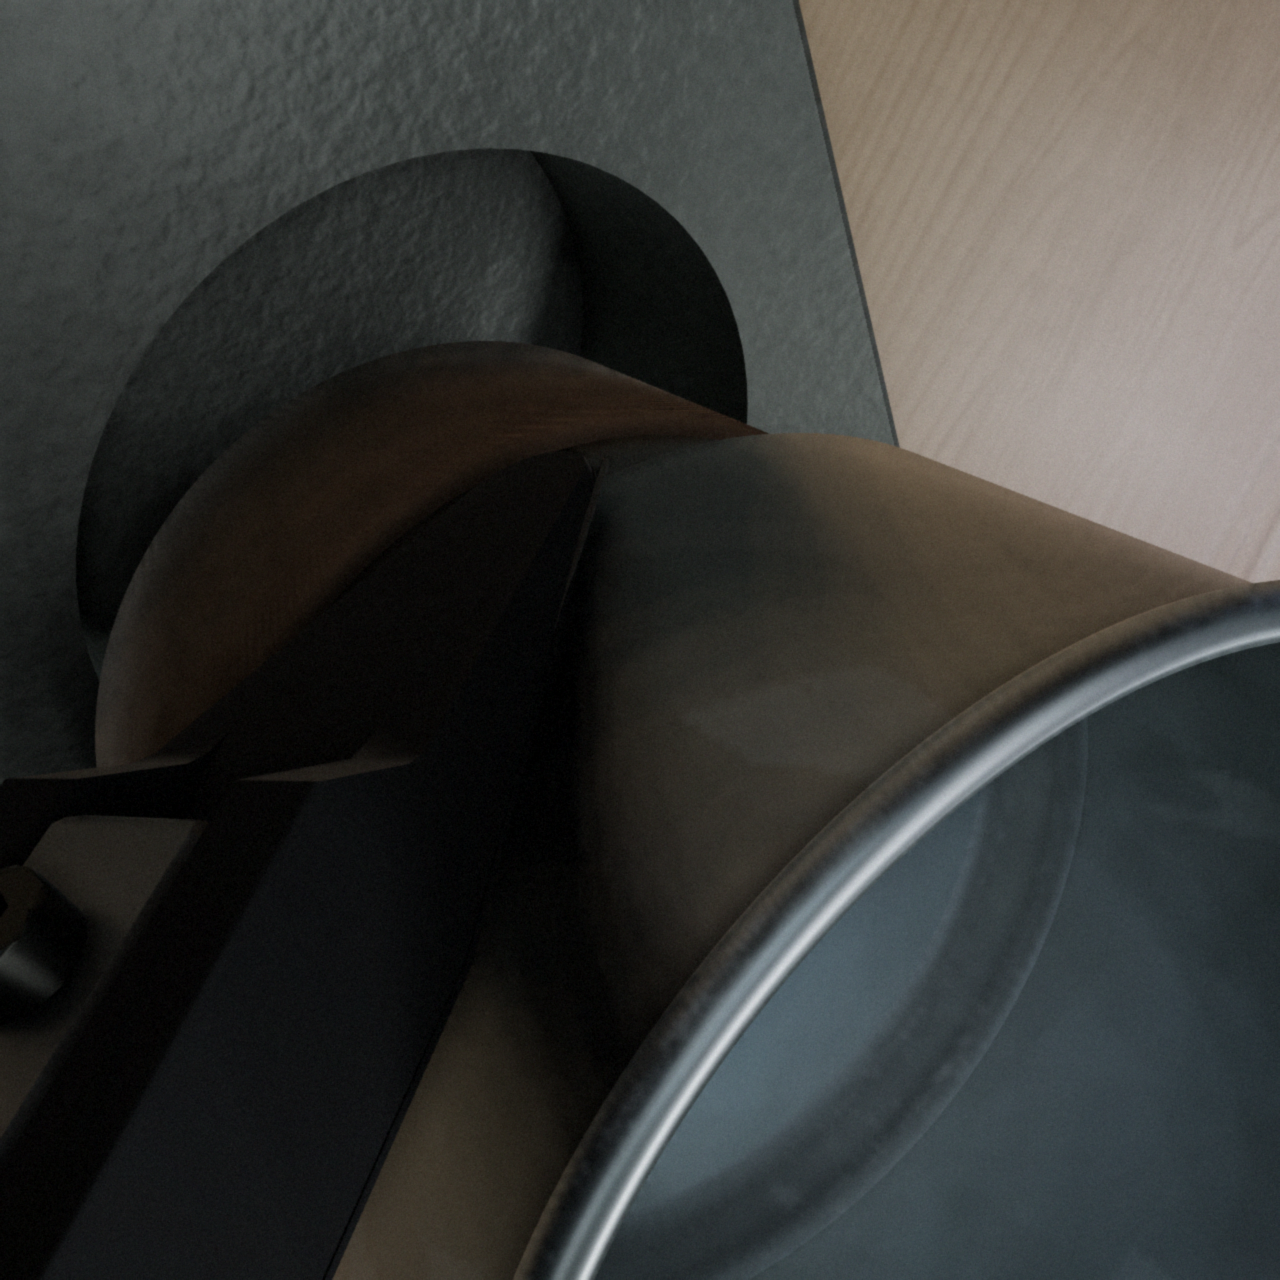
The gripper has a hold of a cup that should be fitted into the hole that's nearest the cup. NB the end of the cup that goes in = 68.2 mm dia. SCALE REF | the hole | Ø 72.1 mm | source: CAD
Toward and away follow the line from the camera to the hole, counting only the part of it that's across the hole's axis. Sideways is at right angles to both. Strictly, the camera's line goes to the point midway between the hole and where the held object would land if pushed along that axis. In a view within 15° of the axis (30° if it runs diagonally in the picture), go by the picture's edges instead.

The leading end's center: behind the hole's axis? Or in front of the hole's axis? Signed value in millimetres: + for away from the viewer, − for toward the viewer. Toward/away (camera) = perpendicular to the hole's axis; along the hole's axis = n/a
7.4
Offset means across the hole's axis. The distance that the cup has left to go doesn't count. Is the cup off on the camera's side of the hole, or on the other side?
the other side
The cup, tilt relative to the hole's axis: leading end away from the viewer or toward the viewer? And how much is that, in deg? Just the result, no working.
away, 10.7 degrees
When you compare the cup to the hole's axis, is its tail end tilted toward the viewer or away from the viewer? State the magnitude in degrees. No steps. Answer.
toward, 10.7 degrees
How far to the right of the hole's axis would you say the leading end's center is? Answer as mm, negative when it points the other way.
-11.2
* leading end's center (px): [456, 691]
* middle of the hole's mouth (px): [451, 519]
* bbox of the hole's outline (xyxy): [76, 148, 747, 822]
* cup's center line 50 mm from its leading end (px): [756, 954]
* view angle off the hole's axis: 40.4 degrees
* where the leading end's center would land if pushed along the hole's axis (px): [408, 637]
